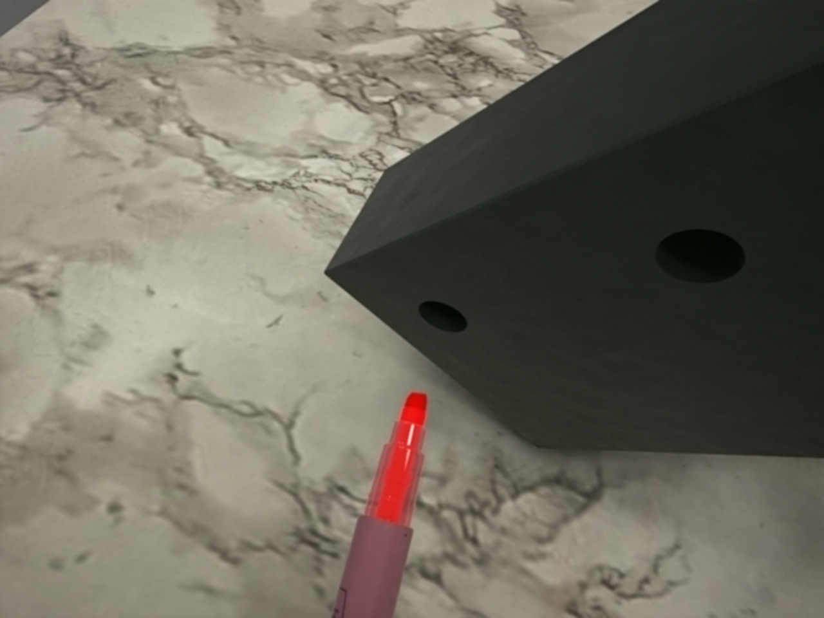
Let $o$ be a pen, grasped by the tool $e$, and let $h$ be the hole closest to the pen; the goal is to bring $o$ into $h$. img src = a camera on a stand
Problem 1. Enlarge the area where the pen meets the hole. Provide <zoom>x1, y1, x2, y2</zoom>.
<zoom>250, 268, 600, 618</zoom>
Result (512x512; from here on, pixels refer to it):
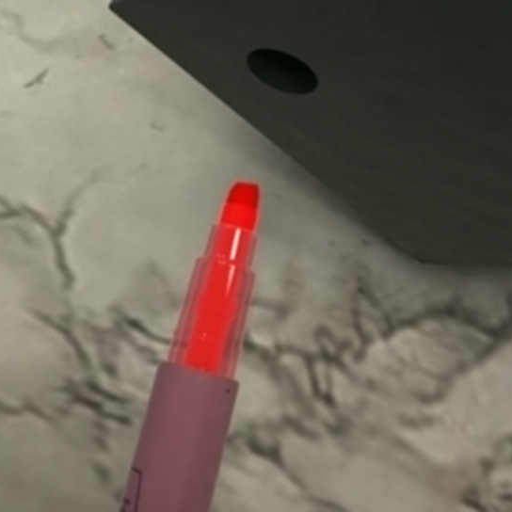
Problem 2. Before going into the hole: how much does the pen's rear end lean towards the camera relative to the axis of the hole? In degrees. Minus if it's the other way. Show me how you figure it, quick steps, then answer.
If it were straight, the pen would be seen about 69° from end-on
It's seen about 76° from end-on
Its rear end leans 76 - 69 = 7° farther from the camera, so its leading end points closer to the camera
Answer: -7
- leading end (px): (248, 178)
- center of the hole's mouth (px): (281, 72)
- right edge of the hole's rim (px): (317, 87)
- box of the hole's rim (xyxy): [246, 48, 318, 94]
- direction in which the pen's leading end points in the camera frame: [0.25, -0.90, 0.37]
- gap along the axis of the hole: 18.1 mm
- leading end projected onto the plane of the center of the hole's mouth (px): (292, 76)
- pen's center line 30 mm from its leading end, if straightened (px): (158, 389)
